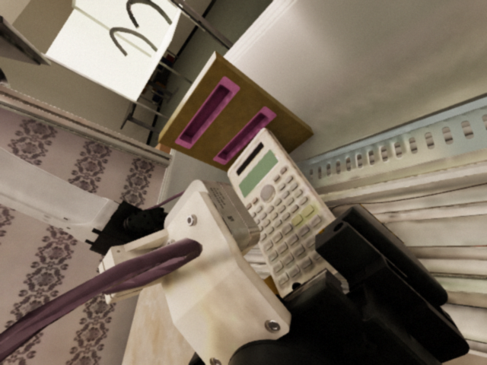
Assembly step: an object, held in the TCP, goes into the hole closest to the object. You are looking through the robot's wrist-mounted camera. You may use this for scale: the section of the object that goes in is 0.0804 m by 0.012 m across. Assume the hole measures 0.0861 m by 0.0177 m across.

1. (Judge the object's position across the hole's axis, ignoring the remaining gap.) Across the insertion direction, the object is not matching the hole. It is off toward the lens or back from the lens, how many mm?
Back from the lens, 13.9 mm.
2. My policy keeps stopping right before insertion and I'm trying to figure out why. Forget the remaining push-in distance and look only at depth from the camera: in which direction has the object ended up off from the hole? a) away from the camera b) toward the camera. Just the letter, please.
a
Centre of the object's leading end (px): (246,151)
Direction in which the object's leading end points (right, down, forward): [-0.33, -0.68, 0.65]
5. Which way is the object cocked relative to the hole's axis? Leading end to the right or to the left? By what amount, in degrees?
Left, 13 deg
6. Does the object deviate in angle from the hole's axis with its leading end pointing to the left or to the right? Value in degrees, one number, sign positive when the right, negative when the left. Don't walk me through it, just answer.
-13
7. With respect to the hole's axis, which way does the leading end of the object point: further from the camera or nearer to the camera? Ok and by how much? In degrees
Further, 5 deg
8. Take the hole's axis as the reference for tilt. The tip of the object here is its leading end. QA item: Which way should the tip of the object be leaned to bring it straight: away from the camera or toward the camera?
The tip should be leaned 5° toward the camera.
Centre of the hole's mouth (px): (242,139)
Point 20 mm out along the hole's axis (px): (244,150)
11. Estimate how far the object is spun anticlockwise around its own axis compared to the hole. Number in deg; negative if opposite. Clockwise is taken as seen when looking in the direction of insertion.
0
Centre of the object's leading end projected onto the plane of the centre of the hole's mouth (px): (245,146)
